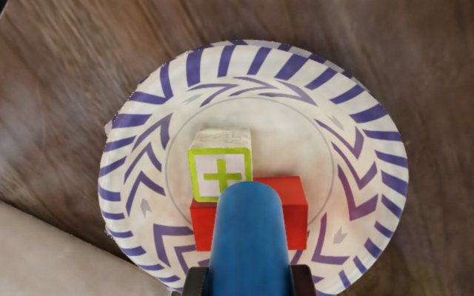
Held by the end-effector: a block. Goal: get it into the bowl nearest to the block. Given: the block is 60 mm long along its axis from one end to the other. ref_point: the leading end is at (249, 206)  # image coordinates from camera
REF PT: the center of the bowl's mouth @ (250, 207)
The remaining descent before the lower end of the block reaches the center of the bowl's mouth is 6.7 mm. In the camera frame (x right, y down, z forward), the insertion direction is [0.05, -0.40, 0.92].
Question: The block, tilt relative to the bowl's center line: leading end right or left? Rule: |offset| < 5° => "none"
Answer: none
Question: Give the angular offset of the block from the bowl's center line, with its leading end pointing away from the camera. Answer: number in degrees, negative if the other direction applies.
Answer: -7.8
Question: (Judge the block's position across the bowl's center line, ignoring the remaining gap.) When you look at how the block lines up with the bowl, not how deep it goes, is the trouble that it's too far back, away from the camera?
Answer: No
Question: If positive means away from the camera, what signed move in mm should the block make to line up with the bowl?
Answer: +6 mm
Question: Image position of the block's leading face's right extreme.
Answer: (281, 206)
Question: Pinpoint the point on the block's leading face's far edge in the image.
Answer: (249, 228)
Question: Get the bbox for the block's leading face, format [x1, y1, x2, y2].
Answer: [217, 180, 281, 228]
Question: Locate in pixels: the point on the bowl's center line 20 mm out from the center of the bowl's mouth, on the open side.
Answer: (250, 235)
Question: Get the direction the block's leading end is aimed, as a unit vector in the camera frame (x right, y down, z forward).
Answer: [0.03, -0.52, 0.86]
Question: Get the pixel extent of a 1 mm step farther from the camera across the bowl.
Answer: 1.7
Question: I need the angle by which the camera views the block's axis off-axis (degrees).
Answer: 42.2°
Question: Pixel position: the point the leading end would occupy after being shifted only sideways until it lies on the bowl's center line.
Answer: (250, 216)
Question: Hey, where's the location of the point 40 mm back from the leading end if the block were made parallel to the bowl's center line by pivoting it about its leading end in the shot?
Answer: (248, 274)
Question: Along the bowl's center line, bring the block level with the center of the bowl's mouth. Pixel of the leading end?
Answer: (249, 198)
